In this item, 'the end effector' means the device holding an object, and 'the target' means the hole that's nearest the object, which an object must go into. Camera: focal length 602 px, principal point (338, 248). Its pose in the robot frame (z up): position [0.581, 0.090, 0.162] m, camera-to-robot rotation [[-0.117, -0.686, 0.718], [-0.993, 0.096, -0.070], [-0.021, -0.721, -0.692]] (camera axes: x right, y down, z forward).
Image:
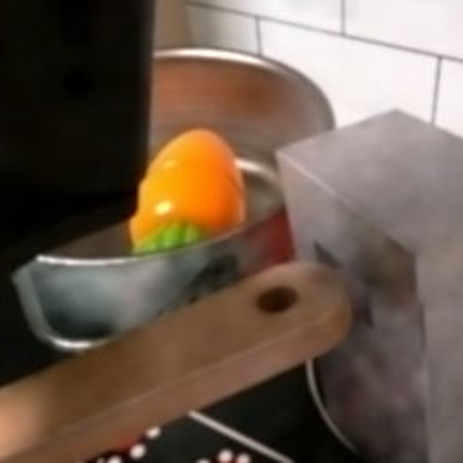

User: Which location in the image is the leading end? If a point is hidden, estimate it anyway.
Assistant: (341, 287)
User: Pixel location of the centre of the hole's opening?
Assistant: (342, 282)
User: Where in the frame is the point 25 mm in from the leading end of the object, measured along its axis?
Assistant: (216, 344)
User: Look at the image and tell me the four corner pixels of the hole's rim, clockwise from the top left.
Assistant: (312, 237), (369, 287), (374, 331), (319, 277)
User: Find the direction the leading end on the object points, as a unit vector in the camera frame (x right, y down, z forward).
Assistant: [0.86, -0.36, 0.37]
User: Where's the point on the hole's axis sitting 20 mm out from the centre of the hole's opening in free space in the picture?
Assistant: (254, 322)
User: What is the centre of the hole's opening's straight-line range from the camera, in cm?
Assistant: 12.5 cm
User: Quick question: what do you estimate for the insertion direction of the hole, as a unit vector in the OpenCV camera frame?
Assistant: [0.86, -0.37, 0.36]
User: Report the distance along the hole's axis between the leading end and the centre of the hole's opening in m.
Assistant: 0.0049 m
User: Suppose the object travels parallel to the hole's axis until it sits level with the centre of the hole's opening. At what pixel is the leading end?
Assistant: (363, 277)
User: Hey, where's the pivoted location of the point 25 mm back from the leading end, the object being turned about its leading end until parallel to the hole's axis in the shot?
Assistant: (217, 345)
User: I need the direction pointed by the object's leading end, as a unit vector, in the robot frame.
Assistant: [0.41, -0.91, -0.02]
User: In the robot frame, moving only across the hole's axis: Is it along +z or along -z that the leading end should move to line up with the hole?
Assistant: -z
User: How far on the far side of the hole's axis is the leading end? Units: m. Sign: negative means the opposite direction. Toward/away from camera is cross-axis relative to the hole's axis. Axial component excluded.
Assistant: -0.0120
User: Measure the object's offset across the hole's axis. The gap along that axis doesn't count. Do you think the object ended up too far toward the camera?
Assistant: Yes
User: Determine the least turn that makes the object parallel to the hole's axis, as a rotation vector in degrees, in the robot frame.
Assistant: [-1, 0, 0]
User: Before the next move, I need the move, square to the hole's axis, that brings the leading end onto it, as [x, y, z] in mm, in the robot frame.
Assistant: [7.5, 3.4, -8.7]
